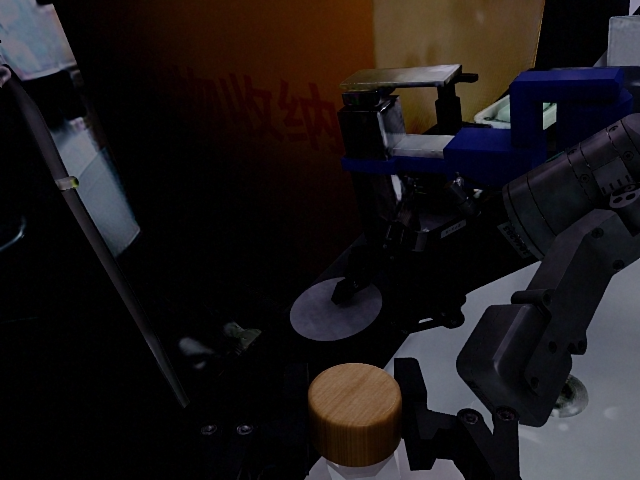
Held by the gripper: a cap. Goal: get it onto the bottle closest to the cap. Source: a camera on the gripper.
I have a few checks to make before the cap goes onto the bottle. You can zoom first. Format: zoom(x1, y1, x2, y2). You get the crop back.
zoom(310, 340, 450, 480)
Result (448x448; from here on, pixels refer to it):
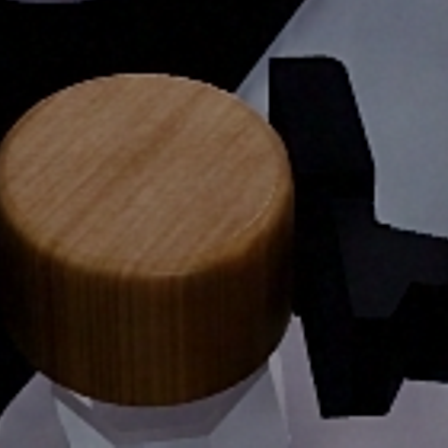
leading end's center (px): (145, 291)
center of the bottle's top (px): (157, 339)
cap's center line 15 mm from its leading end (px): (141, 175)
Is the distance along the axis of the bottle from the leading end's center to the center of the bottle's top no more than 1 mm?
no
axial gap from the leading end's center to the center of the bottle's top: 8.3 mm
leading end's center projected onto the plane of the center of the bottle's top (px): (160, 341)
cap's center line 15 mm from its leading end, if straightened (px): (114, 195)
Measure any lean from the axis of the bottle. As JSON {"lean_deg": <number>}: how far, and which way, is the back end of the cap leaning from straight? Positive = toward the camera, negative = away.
{"lean_deg": -6.3}
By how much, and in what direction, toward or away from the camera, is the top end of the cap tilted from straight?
6.3° away from the camera
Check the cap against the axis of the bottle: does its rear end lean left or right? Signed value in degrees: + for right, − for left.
11.8
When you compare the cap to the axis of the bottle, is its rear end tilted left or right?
right
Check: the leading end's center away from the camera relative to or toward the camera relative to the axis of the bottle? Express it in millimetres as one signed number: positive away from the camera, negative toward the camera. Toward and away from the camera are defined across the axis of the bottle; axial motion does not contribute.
-0.3
